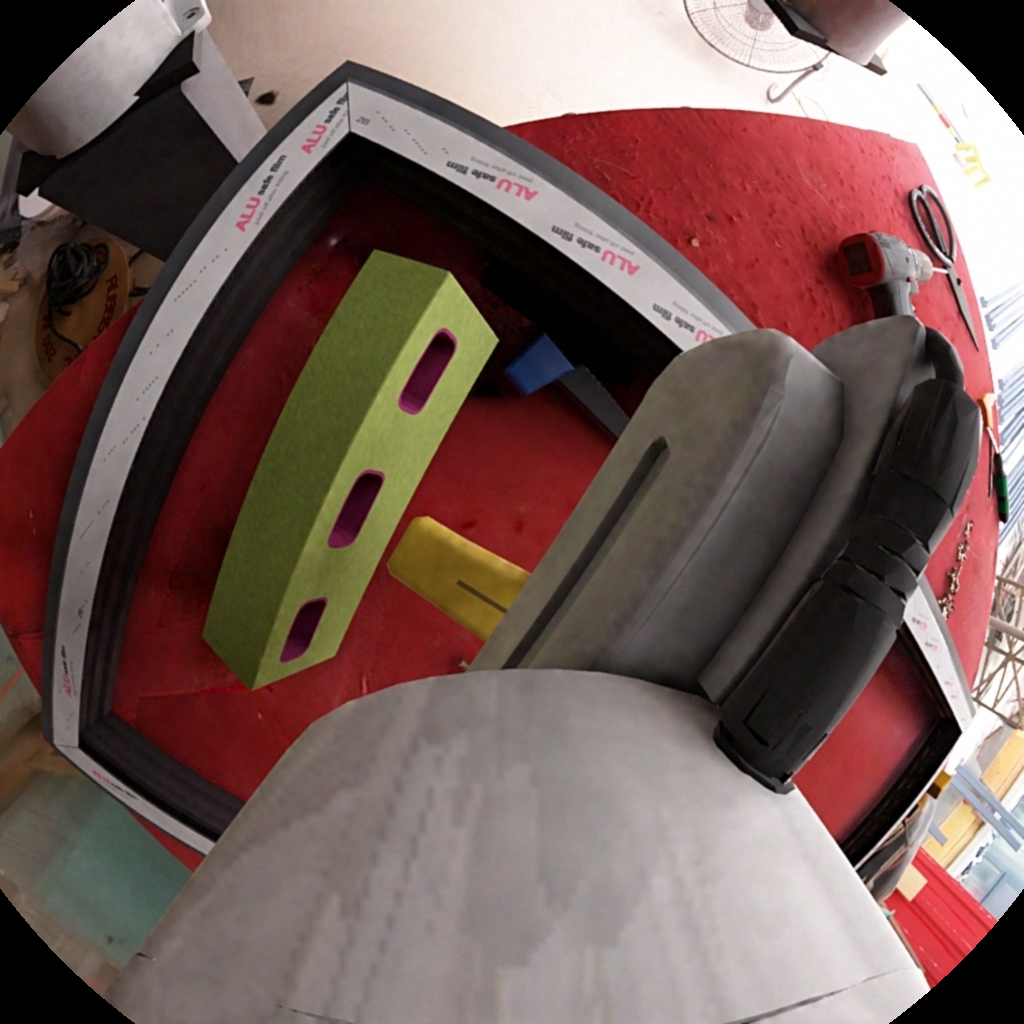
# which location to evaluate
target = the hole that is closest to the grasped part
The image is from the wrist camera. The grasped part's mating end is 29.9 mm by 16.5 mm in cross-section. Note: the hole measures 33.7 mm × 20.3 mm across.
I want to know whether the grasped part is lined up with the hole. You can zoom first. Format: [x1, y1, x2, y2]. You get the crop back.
[310, 390, 550, 630]
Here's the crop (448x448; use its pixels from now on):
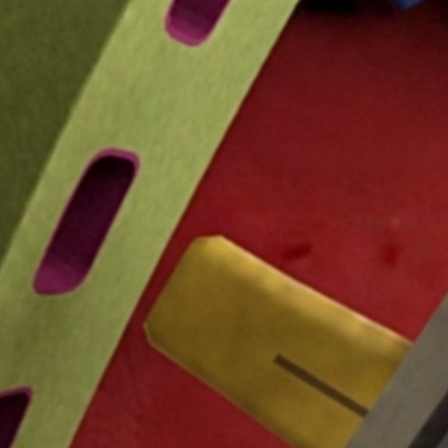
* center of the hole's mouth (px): [86, 223]
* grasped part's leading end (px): [173, 281]
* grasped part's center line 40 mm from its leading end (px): [330, 383]
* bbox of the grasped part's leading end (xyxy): [141, 233, 204, 329]
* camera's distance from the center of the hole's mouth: 18.5 cm
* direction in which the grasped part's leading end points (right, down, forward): [-0.85, -0.53, 0.02]
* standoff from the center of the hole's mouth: 24.2 mm
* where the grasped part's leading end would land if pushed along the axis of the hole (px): [92, 225]
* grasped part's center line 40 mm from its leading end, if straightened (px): [327, 384]

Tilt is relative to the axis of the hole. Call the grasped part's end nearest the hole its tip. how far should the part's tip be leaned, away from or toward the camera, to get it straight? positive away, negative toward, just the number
+11.8°

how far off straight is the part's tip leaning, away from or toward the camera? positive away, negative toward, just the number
-11.8°

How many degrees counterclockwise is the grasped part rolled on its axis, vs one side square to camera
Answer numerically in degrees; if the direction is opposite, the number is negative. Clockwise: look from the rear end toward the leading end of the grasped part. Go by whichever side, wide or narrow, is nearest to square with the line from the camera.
+11.4

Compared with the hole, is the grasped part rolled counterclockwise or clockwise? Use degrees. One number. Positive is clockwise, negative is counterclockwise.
+5.5

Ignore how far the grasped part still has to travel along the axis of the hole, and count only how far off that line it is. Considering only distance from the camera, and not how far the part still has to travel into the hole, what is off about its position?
It is too far from the camera
